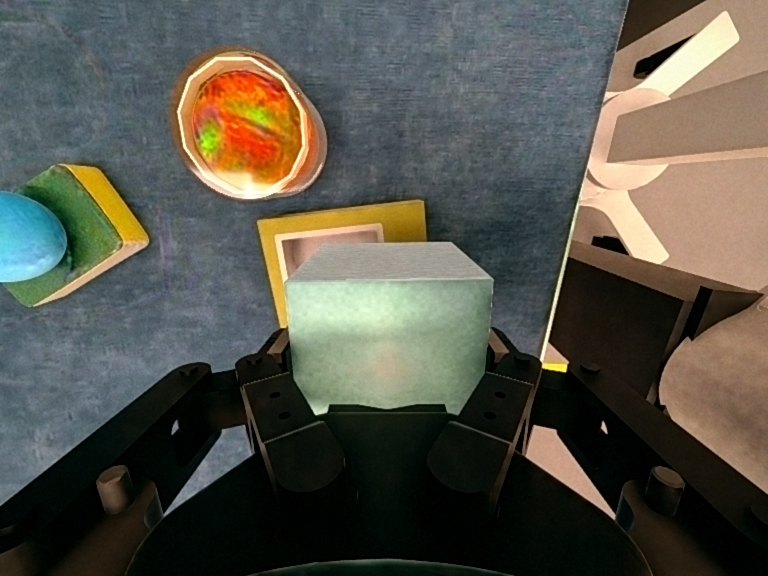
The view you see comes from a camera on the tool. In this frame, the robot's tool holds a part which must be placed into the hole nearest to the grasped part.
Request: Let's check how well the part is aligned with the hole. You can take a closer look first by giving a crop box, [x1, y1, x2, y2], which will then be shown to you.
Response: [220, 150, 550, 480]
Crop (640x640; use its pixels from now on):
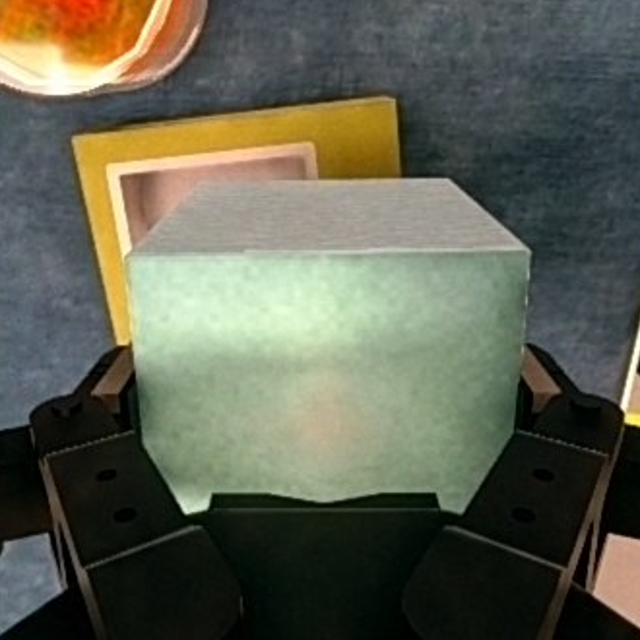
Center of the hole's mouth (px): (224, 256)
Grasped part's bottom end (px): (323, 300)
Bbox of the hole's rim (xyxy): [116, 154, 324, 349]
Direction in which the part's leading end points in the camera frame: [0.01, -0.29, 0.96]
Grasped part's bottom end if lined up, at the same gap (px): (191, 320)
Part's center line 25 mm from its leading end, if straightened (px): (323, 334)
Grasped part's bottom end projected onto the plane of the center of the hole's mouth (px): (322, 241)
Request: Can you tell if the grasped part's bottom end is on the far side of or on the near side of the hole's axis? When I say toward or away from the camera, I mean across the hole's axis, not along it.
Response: Near side
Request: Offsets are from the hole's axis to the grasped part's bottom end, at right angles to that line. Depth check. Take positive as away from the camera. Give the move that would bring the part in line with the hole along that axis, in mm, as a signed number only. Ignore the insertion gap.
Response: +16.4
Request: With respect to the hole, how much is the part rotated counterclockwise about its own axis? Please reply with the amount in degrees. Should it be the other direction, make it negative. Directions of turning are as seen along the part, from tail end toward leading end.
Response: -5
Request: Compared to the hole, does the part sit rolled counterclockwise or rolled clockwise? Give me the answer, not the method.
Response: Clockwise
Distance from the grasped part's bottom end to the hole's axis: 39.7 mm
